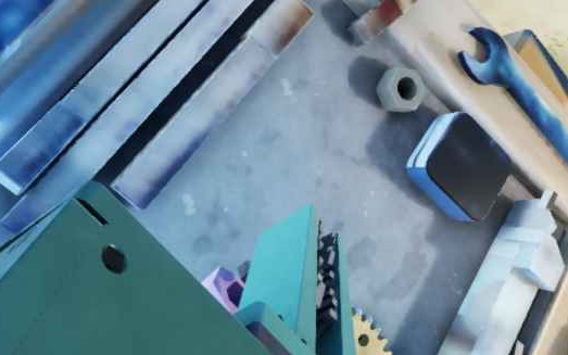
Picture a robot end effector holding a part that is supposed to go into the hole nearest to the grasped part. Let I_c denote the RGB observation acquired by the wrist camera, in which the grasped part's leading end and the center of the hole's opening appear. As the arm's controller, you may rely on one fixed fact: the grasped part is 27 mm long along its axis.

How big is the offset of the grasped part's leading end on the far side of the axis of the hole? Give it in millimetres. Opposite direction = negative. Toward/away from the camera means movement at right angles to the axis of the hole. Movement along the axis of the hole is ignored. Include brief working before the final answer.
Leading end at [246, 279], hole at [240, 297]
Gap along the axis ≈ 5.0 mm
Pushed straight in, it lands at [237, 287]
Its miss has a component of 3.9 px to the far side
Scale that way ≈ 1.15 px/mm
Offset = 3.9 / 1.15 = 3.4 mm
=> 3.4
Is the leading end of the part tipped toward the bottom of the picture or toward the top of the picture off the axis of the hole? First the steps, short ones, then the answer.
Leading end at [246, 279]
10 mm back along its center line: [267, 263]
If it were straight, that would be at [265, 262]
The difference has a component of 2.0 px toward the bottom of the picture
At about 2.76 px/mm, that's 2.0 / 2.76 = 0.7 mm
Its rear end leans asin(0.7 / 10) = 4° that way, so its leading end points toward the top of the picture
=> up
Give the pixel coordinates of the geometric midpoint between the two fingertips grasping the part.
[300, 239]
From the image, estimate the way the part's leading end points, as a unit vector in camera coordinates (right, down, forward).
[-0.77, 0.62, 0.14]
